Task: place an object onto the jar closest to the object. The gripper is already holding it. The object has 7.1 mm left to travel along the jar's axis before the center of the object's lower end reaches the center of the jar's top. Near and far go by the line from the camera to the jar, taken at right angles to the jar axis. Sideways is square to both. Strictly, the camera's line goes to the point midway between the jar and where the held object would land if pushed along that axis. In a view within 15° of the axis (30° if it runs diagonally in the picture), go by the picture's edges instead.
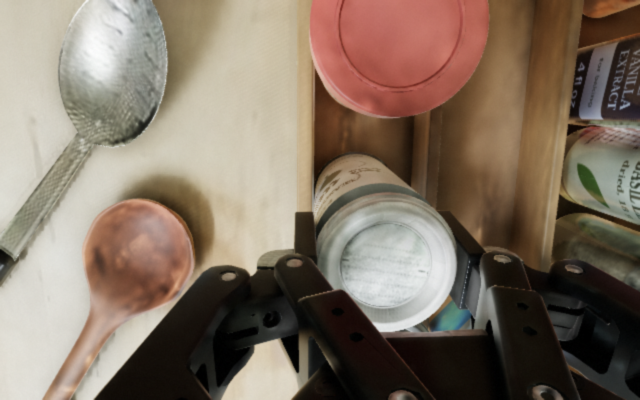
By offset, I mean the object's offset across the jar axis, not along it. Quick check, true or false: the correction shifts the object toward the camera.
True

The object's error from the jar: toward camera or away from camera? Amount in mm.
Away from camera, 2.1 mm.

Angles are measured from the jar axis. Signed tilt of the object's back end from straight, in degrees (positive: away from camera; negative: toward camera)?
+4°
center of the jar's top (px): [379, 250]
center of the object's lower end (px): [384, 262]
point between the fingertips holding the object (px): [369, 230]
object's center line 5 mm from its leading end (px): [386, 268]
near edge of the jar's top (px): [353, 188]
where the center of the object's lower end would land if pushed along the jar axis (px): [381, 256]
